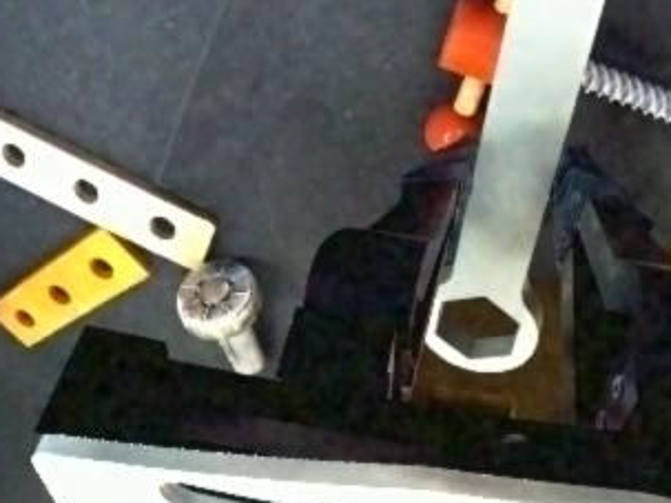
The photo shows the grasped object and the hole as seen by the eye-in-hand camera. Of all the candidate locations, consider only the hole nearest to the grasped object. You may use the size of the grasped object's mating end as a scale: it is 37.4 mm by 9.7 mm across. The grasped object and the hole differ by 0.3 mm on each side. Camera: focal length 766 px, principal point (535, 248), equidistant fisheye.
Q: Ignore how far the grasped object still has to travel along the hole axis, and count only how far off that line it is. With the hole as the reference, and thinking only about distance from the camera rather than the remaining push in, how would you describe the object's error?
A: Further from the camera than the target
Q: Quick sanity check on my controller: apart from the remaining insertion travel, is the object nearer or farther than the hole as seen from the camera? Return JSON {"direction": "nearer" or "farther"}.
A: {"direction": "farther"}
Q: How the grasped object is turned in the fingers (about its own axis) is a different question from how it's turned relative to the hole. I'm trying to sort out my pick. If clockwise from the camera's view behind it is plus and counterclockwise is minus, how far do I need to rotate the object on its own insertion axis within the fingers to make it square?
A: -8.5°
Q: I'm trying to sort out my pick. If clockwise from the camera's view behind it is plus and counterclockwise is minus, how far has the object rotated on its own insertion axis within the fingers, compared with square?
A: 8.5°
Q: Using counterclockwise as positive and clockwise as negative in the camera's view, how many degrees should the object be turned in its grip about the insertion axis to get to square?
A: +8.5°
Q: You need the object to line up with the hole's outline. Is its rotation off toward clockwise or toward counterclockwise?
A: It's off toward clockwise.
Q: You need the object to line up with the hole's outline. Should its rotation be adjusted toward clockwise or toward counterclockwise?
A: It should be adjusted toward counterclockwise.
